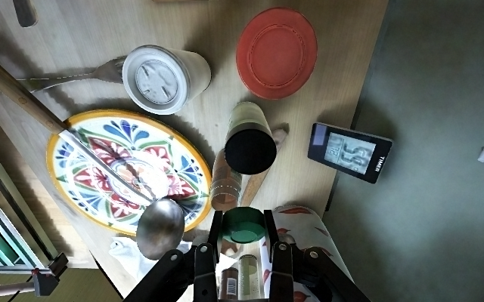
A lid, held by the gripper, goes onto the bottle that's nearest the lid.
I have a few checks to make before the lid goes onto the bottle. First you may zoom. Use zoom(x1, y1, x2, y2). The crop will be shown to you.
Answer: zoom(180, 160, 290, 270)
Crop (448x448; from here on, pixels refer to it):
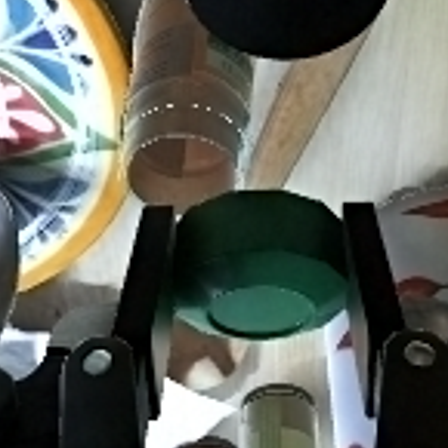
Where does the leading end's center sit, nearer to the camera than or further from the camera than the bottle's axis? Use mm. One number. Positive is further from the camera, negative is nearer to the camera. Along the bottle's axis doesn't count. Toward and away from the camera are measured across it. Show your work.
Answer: Leading end at (258, 239), bottle at (182, 179)
Gap along the axis ≈ 28.4 mm
Pushed straight on, it lands at (257, 153)
Its miss has a component of 29.4 px nearer to the camera
Scale that way ≈ 2.7 px/mm
Offset = 29.4 / 2.7 = 10.9 mm
Answer: -10.9
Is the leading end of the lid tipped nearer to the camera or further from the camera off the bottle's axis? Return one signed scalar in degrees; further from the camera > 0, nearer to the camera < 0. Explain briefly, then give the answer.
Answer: If it were straight, the lid would be seen about 50° from end-on
It's seen about 59° from end-on
Its tail end leans 59 - 50 = 9° further from the camera, so its leading end points nearer to the camera
Answer: -9
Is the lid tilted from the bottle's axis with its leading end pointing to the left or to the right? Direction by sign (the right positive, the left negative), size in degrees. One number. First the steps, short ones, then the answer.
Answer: Leading end at (258, 239)
10 mm back along its center line: (259, 280)
If it were straight, that would be at (259, 276)
The difference has a component of 0.9 px to the right
At about 4.5 px/mm, that's 0.9 / 4.5 = 0.2 mm
Its tail end leans asin(0.2 / 10) = 1° that way, so its leading end points to the left
Answer: -1
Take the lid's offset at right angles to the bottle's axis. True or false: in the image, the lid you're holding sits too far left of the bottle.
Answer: False
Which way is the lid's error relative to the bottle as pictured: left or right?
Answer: Right
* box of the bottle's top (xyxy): [119, 131, 245, 223]
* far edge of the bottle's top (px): (181, 223)
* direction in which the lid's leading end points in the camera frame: [-0.02, -0.61, 0.79]
